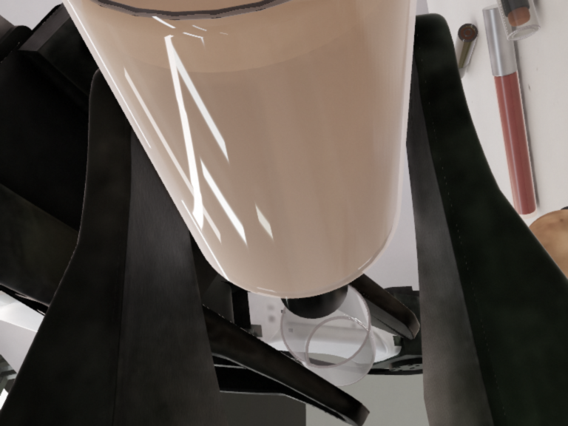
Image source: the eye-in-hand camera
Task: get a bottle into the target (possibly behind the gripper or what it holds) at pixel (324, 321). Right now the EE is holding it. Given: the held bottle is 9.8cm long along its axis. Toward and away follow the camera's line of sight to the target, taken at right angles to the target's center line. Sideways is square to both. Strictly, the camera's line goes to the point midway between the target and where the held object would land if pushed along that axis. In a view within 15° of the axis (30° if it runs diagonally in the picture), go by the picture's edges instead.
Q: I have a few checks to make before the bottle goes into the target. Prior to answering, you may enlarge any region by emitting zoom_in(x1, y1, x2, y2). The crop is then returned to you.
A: zoom_in(210, 70, 530, 390)
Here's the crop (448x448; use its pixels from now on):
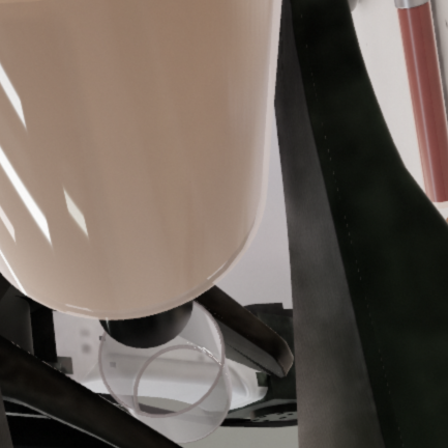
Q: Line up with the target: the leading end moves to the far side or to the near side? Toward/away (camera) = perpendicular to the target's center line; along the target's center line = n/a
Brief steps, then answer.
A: Leading end at (145, 305), target at (160, 352)
Gap along the axis ≈ 11.2 mm
Pushed straight in, it lands at (156, 328)
Its miss has a component of 23.6 px to the far side
Scale that way ≈ 5.34 px/mm
Offset = 23.6 / 5.34 = 4.4 mm
Answer: near side
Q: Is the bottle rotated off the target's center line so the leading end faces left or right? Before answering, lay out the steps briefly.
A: Leading end at (145, 305)
50 mm back along its center line: (107, 135)
If it were straight, that would be at (65, 150)
The difference has a component of 43.8 px right
At about 8.6 px/mm, that's 43.8 / 8.6 = 5.1 mm
Its rear end leans asin(5.1 / 50) = 6° that way, so its leading end points left
Answer: left
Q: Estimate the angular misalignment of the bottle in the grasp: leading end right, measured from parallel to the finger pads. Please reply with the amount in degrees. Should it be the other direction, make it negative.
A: 0
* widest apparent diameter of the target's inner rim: 122 px
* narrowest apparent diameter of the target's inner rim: 115 px
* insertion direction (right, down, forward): [0.23, 0.47, 0.85]
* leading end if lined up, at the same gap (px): (148, 331)
